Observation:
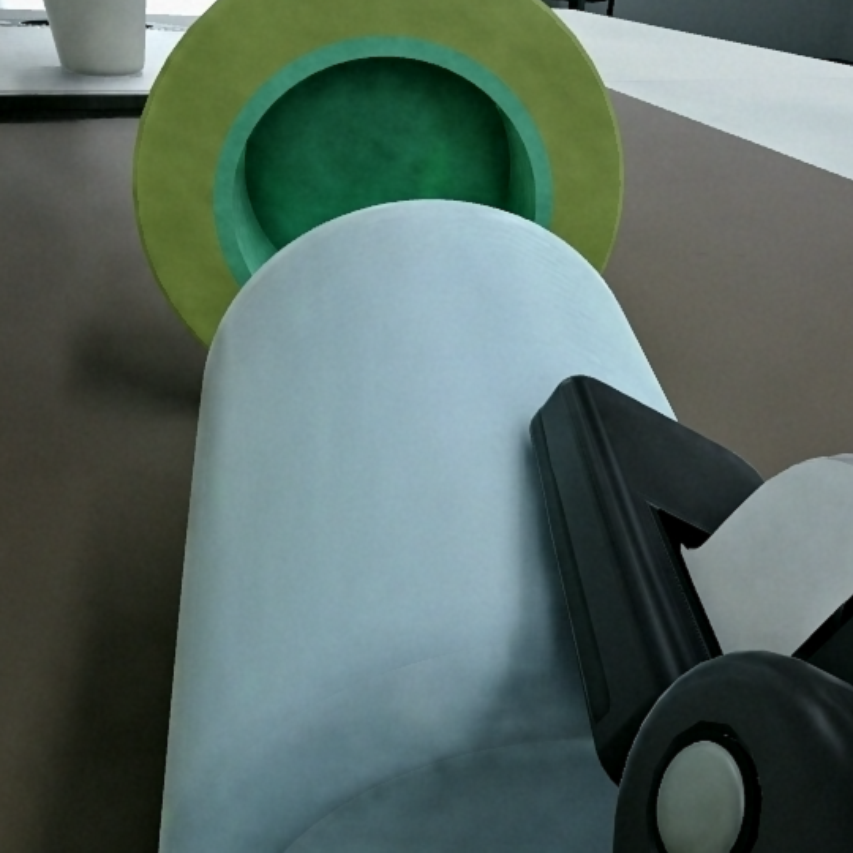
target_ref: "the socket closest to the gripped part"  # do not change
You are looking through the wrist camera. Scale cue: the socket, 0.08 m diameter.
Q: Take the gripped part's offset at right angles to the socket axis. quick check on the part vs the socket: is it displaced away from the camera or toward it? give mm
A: away from the camera, 6 mm
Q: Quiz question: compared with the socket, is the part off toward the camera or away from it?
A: Away from it
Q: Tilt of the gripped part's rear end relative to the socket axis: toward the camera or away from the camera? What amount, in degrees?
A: toward, 5°
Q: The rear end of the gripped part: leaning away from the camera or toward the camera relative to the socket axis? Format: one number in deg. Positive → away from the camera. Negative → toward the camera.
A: -5
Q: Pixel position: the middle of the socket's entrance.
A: (387, 215)
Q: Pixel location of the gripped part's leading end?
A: (425, 411)
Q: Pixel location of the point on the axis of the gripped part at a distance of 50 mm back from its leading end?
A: (464, 624)
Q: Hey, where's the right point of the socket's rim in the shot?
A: (535, 189)
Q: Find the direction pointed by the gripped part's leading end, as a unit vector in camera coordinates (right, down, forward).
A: [-0.11, -0.43, 0.90]
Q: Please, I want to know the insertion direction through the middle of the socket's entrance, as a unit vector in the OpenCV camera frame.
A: [-0.12, -0.50, 0.86]
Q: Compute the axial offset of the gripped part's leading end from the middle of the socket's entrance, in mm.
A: 83 mm
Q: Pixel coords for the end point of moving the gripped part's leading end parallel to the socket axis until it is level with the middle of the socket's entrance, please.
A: (392, 236)
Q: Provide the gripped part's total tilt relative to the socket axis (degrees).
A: 5°
